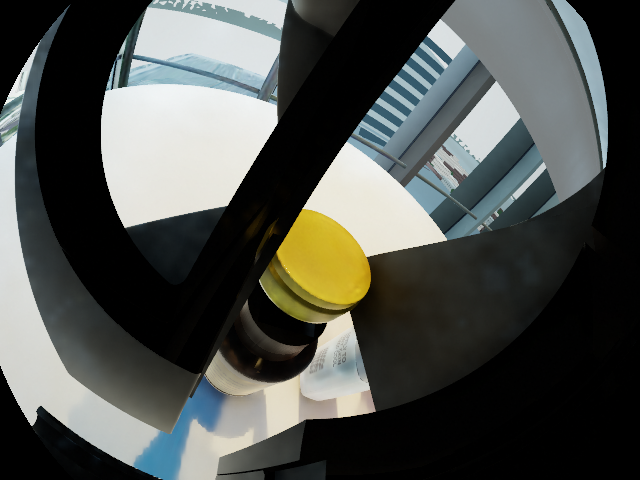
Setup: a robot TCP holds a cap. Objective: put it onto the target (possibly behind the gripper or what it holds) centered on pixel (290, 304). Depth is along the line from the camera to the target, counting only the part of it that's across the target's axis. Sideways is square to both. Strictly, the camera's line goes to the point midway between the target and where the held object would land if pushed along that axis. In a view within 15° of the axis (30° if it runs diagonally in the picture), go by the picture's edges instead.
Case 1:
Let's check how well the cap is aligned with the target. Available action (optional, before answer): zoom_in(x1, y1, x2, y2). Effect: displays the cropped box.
zoom_in(170, 170, 380, 380)
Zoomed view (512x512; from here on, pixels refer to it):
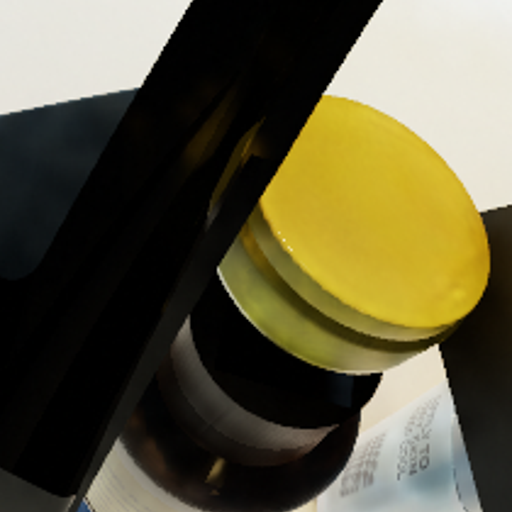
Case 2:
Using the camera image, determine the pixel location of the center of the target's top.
(293, 327)
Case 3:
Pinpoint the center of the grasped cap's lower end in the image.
(332, 250)
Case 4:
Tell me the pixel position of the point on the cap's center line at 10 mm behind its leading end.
(367, 213)
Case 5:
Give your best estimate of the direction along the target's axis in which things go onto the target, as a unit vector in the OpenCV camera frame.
[-0.48, 0.63, 0.61]
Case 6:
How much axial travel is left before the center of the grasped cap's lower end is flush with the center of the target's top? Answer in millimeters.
7.3 mm
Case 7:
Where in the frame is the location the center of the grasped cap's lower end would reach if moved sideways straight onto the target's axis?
(313, 304)
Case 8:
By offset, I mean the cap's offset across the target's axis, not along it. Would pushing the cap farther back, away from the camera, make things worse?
Yes
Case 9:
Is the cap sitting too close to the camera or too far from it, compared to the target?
Too far
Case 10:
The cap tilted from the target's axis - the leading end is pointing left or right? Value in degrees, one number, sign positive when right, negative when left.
-2.8
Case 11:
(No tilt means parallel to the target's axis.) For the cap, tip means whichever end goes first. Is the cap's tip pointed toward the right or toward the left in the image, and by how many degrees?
Toward the left, 2.8°
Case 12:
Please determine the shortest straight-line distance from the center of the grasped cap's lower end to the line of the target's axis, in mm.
11.0 mm
